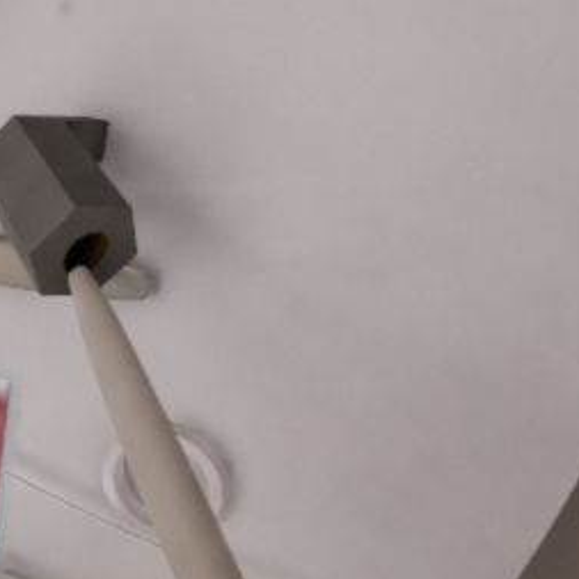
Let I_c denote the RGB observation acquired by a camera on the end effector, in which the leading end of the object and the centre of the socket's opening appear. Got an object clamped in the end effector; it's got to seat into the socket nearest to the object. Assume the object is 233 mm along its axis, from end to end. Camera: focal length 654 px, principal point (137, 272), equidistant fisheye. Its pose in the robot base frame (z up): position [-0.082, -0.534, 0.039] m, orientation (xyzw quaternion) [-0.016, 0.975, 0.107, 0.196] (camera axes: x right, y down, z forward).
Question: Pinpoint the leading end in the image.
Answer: (77, 272)
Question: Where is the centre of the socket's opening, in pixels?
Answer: (85, 253)
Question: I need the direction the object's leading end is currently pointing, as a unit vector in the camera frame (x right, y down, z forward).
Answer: [-0.34, -0.68, 0.65]
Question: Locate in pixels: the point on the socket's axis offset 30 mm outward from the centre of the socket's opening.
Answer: (130, 322)
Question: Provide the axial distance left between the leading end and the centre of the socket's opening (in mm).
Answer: 1.2
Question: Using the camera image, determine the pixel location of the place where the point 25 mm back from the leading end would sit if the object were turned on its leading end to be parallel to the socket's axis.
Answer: (112, 329)
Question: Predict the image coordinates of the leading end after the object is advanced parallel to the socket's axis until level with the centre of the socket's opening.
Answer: (75, 269)
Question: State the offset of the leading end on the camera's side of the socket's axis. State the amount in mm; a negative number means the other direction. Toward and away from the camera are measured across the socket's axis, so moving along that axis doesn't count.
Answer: -3.5
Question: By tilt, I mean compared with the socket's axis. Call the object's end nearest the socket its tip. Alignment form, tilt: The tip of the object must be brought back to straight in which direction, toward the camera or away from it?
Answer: The tip must be brought back 3° toward the camera.
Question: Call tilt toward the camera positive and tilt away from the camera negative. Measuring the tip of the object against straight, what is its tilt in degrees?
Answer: -3°
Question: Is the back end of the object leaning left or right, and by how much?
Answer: Left, 7°
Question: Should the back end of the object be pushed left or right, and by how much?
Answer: Right, 7°
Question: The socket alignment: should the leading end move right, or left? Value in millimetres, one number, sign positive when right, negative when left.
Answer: 5.2
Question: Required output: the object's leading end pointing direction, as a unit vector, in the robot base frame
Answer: [0.61, -0.52, -0.59]
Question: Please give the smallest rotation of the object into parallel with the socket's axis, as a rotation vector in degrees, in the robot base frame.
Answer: [-2, -6, 3]
